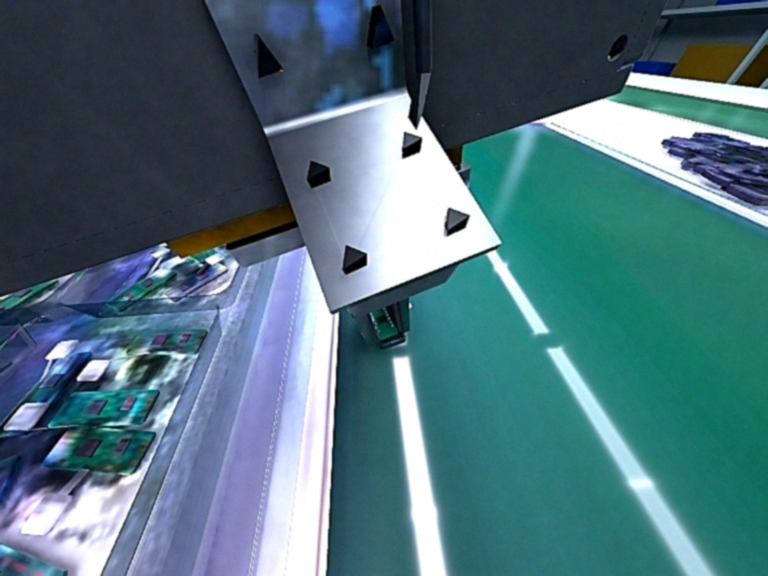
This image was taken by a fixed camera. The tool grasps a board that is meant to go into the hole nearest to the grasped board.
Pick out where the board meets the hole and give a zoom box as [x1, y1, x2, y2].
[330, 280, 430, 380]
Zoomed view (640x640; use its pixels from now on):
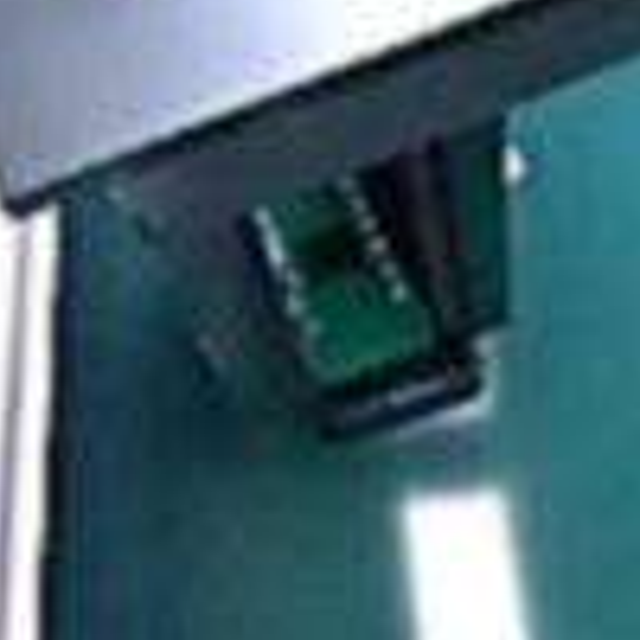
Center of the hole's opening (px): [341, 252]
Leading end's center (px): [323, 239]
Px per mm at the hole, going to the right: 10.9
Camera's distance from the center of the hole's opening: 14.6 cm
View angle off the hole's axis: 38°
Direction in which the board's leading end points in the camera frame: [0.18, 0.69, 0.70]
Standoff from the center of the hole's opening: 6 mm
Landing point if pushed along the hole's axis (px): [322, 280]
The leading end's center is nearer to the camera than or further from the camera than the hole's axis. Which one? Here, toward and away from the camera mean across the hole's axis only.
Nearer
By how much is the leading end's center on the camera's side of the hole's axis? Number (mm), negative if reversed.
3
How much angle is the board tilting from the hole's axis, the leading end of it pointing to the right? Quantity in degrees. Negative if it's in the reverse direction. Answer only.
12
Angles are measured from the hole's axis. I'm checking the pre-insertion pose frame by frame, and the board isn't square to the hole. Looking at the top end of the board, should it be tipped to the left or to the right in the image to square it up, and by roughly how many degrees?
To the right, about 12°
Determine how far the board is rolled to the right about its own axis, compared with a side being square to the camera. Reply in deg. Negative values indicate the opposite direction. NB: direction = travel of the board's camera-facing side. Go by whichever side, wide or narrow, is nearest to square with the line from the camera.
6
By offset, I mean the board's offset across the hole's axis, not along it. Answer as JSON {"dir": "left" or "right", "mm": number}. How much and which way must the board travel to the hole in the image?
{"dir": "right", "mm": 2}
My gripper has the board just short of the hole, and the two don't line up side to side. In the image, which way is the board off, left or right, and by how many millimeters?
Left, 2 mm
